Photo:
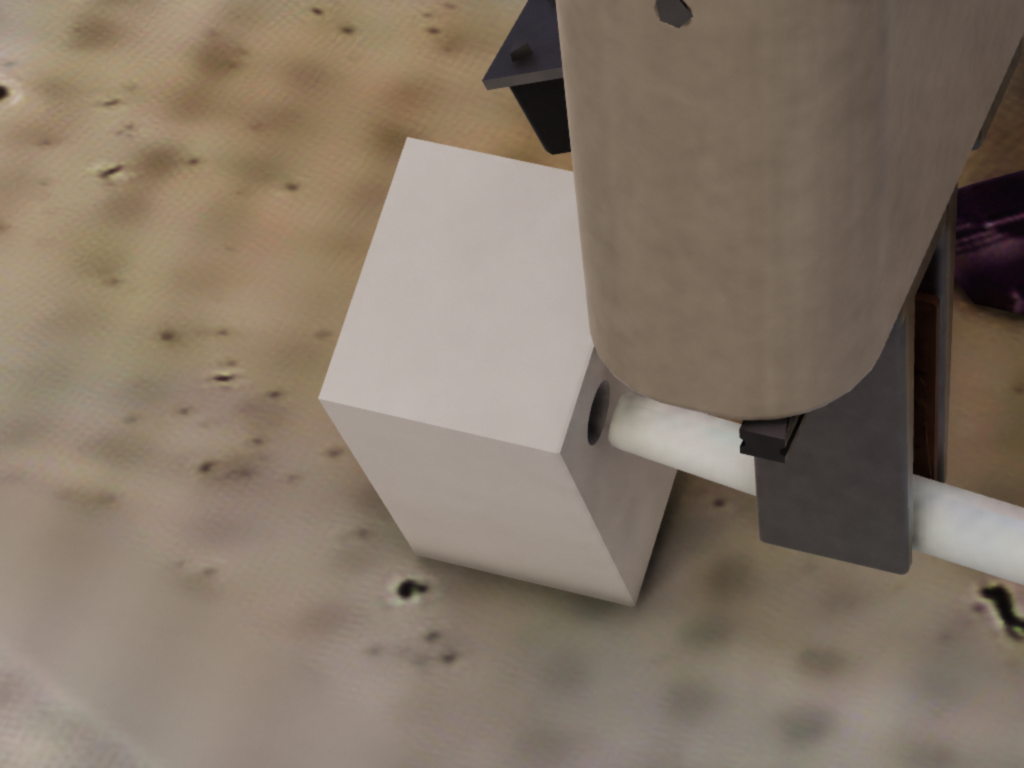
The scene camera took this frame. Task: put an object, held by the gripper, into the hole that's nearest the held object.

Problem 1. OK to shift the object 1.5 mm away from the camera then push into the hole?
Not yet. That move goes the wrong way. Swing the object's tail end 4° up in the image and 5° toward the camera, pivoting on its leading end. Move the object 1.5 mm toward the camera. Then slide it straight in.
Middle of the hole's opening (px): (598, 412)
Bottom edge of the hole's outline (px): (591, 445)
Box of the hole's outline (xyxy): [587, 379, 609, 445]
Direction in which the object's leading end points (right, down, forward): [-0.94, -0.29, 0.19]
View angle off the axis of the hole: 75°
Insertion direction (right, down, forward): [-0.94, -0.21, 0.28]
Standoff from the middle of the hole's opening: 2.7 mm
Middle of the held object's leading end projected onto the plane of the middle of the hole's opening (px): (600, 414)
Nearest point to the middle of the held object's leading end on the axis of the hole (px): (613, 416)
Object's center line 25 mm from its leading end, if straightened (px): (750, 448)
